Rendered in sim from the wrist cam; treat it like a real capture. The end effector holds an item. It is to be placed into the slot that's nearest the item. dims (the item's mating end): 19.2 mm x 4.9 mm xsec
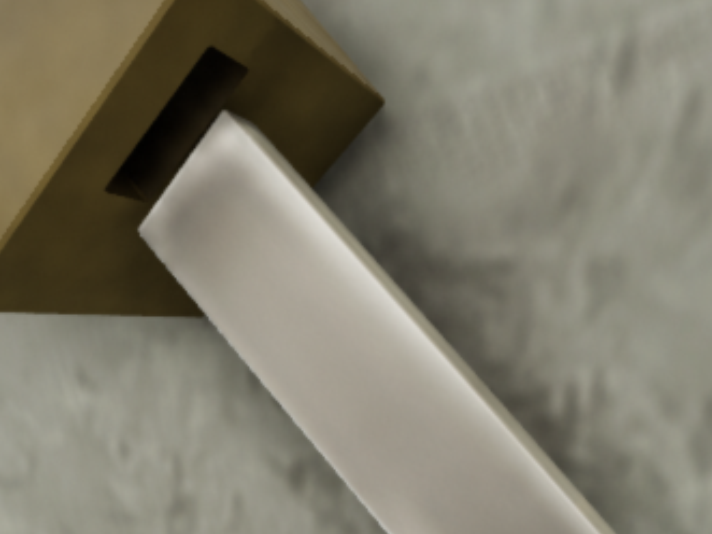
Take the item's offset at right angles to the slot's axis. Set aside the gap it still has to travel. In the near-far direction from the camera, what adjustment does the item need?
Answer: Move it nearer the camera.
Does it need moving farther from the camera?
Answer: No.
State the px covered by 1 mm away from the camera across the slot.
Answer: 6.6
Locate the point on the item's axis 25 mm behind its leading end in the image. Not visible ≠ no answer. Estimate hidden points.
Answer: [324, 328]
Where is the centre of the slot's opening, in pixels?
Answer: [176, 130]
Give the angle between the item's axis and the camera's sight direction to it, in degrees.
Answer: 52.3
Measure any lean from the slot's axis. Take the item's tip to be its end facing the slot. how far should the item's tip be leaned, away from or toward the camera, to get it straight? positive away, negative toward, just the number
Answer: -3.8°
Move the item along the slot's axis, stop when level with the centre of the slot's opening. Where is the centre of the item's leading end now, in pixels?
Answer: [181, 162]
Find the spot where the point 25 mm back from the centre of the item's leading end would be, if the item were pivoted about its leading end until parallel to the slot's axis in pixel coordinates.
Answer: [327, 332]
